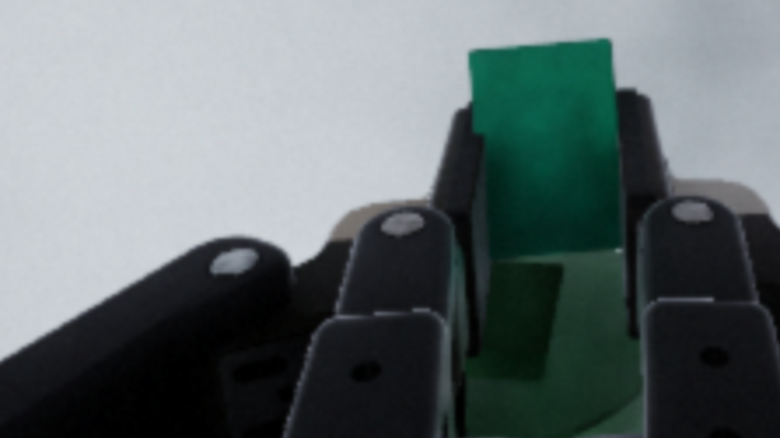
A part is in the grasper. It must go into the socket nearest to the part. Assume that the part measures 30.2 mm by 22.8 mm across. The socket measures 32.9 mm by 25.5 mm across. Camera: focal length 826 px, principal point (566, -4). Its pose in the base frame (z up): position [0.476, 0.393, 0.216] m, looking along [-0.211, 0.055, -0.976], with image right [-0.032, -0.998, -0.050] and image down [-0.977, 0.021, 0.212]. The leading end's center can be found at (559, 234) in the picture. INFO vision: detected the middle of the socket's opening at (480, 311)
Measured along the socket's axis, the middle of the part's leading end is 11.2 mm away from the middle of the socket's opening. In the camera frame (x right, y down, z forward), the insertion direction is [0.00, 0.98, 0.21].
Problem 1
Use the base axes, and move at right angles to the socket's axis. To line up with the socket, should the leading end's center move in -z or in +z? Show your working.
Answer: Move right ≈ -13.7 mm, along [-0.03, -0.99, -0.11]
Move away from the camera ≈ -5.0 mm, along [0.00, 0.11, -0.99]
z: -13.7 × -0.11 + -5.0 × -0.99 = 6.5 mm
Answer: +z

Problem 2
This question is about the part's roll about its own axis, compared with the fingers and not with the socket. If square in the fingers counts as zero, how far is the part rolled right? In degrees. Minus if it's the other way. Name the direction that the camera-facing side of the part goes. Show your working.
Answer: Across its leading end, its midline runs from (493, 239) to (625, 228)
Square in the fingers, that would run from (493, 239) to (624, 228)
So it's rolled about 1° left
Answer: -1

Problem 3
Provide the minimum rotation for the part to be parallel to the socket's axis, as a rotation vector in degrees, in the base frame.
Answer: [-1, -16, -6]

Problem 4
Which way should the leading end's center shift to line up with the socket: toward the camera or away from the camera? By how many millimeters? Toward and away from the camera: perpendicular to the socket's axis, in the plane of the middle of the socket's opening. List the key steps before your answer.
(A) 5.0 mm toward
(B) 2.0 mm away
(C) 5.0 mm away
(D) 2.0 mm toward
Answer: Leading end at (559, 234), socket at (480, 311)
Gap along the axis ≈ 11.2 mm
Pushed straight in, it lands at (559, 292)
Its miss has a component of 16.8 px away from the camera
Scale that way ≈ 3.33 px/mm
Offset = 16.8 / 3.33 = 5.0 mm
Answer: A

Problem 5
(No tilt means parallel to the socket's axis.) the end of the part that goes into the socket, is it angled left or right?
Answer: right

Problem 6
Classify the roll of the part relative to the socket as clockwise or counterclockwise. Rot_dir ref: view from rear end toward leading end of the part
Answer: counterclockwise

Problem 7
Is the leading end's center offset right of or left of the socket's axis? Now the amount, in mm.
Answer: right, 13.7 mm

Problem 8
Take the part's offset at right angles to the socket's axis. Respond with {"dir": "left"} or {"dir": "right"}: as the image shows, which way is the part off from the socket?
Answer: {"dir": "right"}

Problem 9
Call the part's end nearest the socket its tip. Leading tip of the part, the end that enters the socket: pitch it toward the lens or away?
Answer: Away

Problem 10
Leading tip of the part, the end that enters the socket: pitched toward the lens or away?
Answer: Toward the lens

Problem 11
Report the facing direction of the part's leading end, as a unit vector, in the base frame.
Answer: [-0.96, -0.07, 0.27]

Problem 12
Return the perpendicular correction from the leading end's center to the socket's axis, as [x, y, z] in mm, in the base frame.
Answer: [0.4, 13.0, 6.5]

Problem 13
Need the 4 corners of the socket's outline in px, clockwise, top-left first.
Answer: (431, 257), (565, 264), (542, 381), (374, 370)

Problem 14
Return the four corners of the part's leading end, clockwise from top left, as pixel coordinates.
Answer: (501, 221), (620, 211), (630, 249), (483, 261)

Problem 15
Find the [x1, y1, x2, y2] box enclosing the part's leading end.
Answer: [483, 211, 630, 261]

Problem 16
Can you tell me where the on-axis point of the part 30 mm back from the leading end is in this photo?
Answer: (544, 60)

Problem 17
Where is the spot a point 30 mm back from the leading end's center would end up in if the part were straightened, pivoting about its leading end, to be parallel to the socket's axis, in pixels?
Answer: (558, 67)

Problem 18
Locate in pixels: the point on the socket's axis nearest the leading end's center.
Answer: (478, 251)

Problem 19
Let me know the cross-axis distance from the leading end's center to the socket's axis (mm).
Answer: 14.6 mm
